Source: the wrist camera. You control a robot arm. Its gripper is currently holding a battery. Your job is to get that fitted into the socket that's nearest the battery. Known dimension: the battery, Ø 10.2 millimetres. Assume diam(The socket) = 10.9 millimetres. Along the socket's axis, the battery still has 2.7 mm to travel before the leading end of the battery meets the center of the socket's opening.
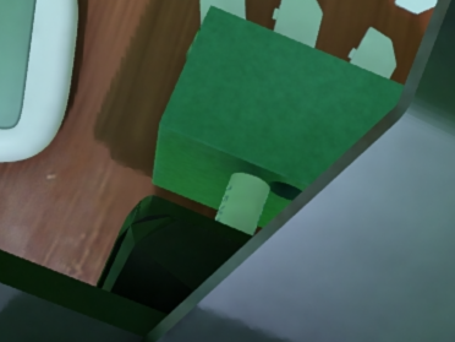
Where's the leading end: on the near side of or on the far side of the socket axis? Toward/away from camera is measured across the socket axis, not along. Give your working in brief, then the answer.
Leading end at (251, 180), socket at (287, 191)
Gap along the axis ≈ 2.7 mm
Pushed straight in, it lands at (254, 171)
Its miss has a component of 7.4 px to the near side
Scale that way ≈ 1.39 px/mm
Offset = 7.4 / 1.39 = 5.3 mm
Final answer: Near side

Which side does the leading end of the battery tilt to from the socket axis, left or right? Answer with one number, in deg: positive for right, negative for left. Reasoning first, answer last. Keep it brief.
Leading end at (251, 180)
10 mm back along its center line: (238, 216)
If it were straight, that would be at (237, 216)
The difference has a component of 0.5 px right
At about 4.03 px/mm, that's 0.5 / 4.03 = 0.1 mm
Its tail end leans asin(0.1 / 10) = 1° that way, so its leading end points left
Final answer: -1

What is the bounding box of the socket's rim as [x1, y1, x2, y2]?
[267, 181, 307, 201]

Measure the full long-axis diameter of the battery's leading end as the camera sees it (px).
41 px

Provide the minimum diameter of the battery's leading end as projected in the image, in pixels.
14 px

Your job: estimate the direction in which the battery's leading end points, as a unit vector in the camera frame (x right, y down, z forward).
[0.33, -0.89, 0.31]

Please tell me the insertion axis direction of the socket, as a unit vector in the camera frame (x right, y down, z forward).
[0.34, -0.89, 0.30]
